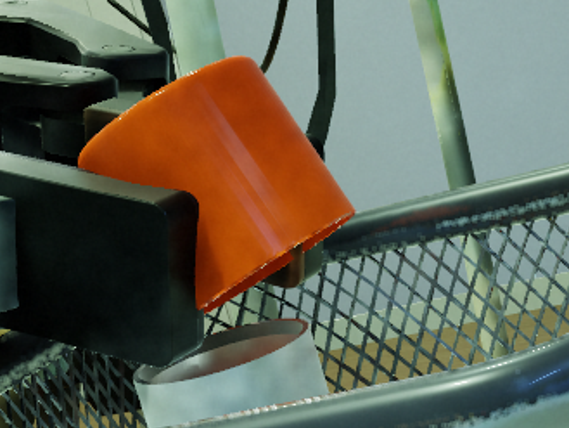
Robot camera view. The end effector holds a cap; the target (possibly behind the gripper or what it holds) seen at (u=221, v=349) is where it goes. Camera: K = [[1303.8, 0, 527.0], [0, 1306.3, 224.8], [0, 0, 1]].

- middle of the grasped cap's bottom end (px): [270, 268]
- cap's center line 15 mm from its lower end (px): [207, 173]
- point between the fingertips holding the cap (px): [256, 242]
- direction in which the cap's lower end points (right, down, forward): [0.55, 0.83, 0.02]
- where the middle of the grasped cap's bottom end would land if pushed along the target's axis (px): [288, 327]

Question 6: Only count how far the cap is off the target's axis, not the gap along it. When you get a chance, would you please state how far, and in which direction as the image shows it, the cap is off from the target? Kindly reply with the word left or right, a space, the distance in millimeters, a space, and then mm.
right 9 mm

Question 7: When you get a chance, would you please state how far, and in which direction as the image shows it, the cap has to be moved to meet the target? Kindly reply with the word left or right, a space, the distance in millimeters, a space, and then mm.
left 9 mm

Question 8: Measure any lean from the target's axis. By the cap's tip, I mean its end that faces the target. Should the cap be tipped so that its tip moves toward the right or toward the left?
Its tip should move toward the left.

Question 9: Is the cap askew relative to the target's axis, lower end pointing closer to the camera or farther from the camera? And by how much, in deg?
13 degrees closer

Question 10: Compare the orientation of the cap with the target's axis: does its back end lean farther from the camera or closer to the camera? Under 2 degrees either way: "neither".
farther
